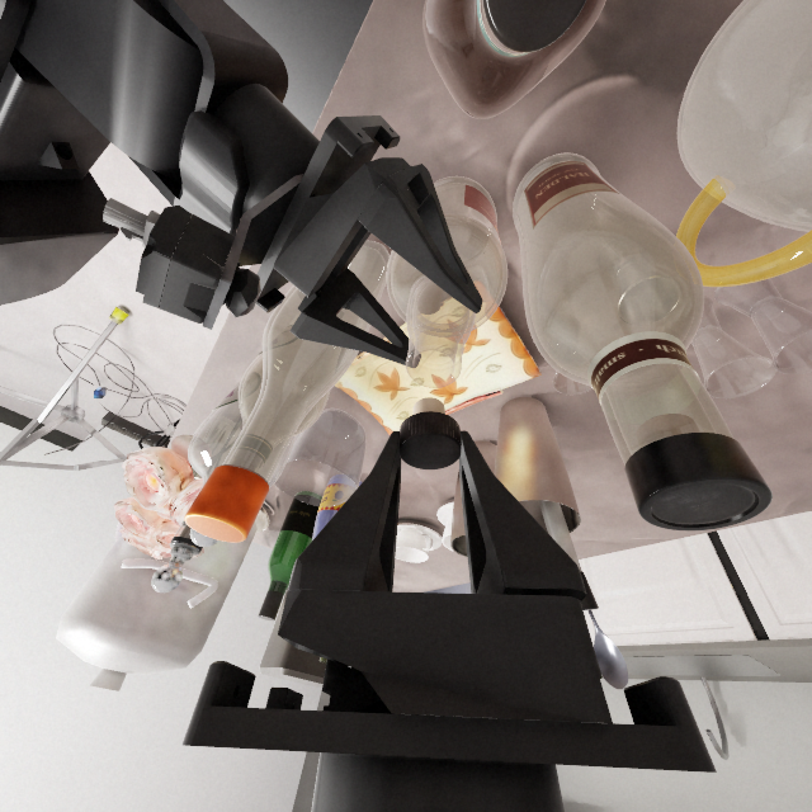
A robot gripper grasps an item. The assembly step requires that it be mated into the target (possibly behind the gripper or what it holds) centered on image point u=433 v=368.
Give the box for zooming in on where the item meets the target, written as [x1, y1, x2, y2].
[330, 310, 510, 490]
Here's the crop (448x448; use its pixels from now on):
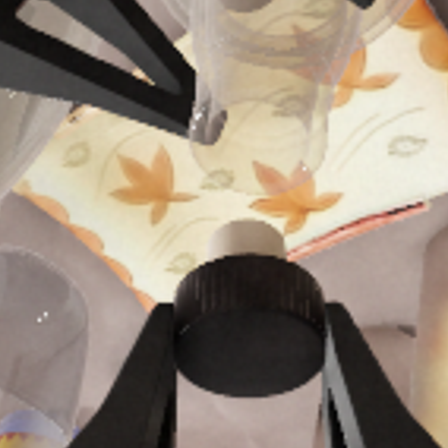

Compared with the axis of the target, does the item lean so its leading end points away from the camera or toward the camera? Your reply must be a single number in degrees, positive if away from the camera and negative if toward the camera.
-1

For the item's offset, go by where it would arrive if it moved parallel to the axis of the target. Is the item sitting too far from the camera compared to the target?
Yes

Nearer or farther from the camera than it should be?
farther

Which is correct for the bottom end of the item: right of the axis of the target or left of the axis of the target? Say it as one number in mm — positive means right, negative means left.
+1

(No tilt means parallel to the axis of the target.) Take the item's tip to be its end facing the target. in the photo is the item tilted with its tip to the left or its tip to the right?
left

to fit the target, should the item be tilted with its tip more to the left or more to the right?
right

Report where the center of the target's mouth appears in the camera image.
[256, 146]

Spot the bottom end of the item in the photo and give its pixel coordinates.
[246, 243]

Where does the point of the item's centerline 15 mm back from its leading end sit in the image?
[248, 302]

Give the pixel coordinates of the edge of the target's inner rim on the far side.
[251, 185]

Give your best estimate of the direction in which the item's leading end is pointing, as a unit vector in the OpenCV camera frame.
[0.03, -0.73, 0.68]

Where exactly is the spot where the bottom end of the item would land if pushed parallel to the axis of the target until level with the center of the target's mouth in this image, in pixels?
[258, 156]
